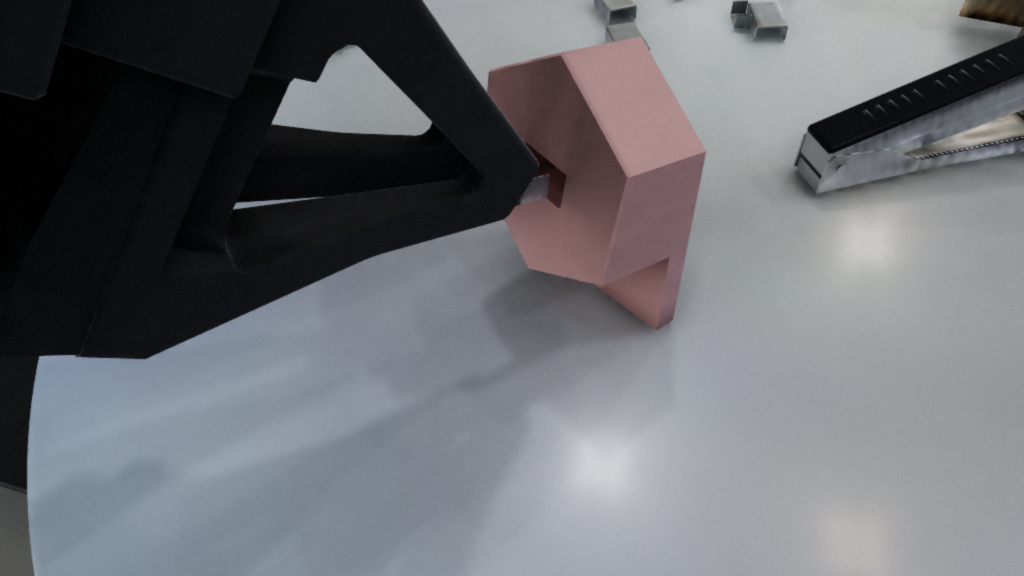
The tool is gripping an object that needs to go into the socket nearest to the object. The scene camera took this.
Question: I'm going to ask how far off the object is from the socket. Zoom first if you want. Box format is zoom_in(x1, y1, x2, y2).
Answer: zoom_in(480, 110, 620, 250)
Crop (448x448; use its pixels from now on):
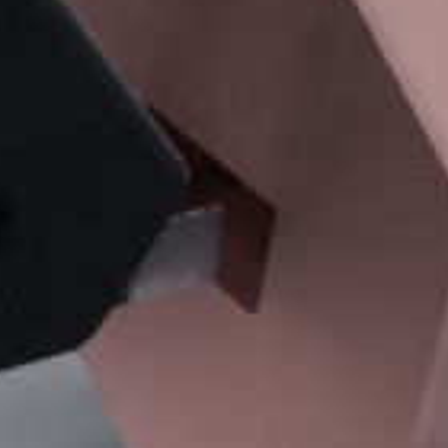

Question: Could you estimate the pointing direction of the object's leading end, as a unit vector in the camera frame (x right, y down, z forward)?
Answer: [0.85, -0.27, 0.45]

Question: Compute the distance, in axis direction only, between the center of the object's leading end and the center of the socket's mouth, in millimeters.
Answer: 2.4

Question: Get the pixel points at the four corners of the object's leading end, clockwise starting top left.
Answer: (124, 136), (222, 208), (214, 286), (119, 212)

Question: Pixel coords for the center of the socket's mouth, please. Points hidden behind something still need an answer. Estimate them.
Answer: (199, 208)

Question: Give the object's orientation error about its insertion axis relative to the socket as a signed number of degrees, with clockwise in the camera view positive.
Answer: -7°

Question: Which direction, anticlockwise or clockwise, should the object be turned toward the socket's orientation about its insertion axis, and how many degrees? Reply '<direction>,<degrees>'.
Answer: clockwise,7

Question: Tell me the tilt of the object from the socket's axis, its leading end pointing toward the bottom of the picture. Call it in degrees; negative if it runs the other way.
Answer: 3

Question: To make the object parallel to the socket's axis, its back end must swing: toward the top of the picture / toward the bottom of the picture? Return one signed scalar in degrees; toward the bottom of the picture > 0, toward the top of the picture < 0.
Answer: 3

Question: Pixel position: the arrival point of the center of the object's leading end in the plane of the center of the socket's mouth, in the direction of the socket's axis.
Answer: (195, 202)

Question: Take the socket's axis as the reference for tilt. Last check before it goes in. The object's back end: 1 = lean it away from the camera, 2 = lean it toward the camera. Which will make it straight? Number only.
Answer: 2

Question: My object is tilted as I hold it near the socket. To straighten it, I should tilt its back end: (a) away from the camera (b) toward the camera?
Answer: b

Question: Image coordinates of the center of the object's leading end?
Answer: (168, 210)
